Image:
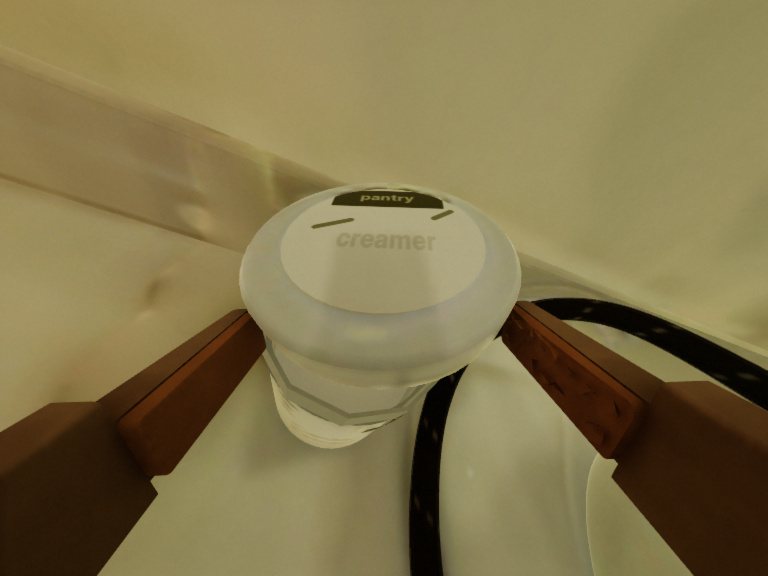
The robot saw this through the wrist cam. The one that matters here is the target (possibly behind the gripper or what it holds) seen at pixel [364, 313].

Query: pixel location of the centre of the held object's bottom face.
x=382, y=271
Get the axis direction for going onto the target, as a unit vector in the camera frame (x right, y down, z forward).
[-0.34, 0.63, 0.70]
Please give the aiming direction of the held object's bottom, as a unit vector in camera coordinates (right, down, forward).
[0.01, 0.67, 0.75]
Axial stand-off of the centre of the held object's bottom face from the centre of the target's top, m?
0.0207 m
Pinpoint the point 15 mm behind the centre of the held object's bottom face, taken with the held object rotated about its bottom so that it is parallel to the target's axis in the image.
x=397, y=242
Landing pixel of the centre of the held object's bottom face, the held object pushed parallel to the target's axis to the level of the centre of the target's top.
x=367, y=302
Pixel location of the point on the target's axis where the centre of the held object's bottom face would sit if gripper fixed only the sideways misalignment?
x=380, y=282
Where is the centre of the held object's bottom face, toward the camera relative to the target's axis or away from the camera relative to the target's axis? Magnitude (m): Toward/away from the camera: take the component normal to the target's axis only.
Away, 0.0058 m
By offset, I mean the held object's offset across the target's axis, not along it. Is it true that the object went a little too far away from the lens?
Yes
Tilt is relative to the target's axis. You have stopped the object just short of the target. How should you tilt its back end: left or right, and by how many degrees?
Right, 19.2°
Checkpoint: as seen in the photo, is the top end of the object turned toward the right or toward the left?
left
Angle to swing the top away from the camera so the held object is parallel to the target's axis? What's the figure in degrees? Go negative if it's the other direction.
6.7
